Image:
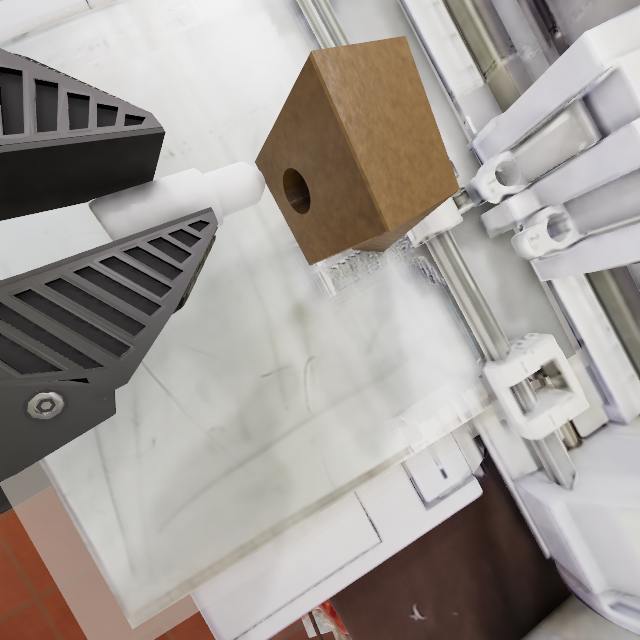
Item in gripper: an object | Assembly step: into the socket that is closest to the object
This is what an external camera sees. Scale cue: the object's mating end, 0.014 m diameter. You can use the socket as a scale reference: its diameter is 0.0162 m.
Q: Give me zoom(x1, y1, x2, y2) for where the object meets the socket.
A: zoom(120, 40, 380, 300)
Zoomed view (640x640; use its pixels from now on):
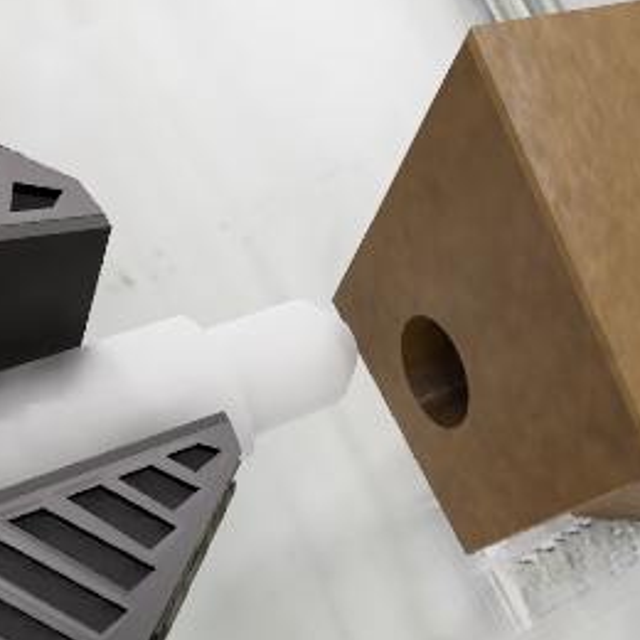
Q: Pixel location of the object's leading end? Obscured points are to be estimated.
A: (346, 342)
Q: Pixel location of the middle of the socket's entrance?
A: (433, 374)
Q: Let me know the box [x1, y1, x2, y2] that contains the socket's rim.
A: [400, 315, 469, 429]
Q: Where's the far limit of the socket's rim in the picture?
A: (408, 383)
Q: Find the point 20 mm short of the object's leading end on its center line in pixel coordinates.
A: (224, 388)
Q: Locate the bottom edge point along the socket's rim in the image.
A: (453, 428)
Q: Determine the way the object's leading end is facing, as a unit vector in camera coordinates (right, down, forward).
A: [0.73, -0.53, 0.43]
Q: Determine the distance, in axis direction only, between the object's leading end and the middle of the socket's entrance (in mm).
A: 8.2
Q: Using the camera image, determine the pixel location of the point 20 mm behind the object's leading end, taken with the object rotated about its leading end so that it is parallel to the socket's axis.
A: (223, 388)
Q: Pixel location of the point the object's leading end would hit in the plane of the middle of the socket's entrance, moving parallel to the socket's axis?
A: (391, 325)
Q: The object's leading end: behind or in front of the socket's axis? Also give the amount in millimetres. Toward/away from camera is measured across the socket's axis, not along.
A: 6.7 mm behind
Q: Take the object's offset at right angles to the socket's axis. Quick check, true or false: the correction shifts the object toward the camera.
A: True
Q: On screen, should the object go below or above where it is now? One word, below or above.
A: below
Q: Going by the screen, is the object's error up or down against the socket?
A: The error is up on the screen.
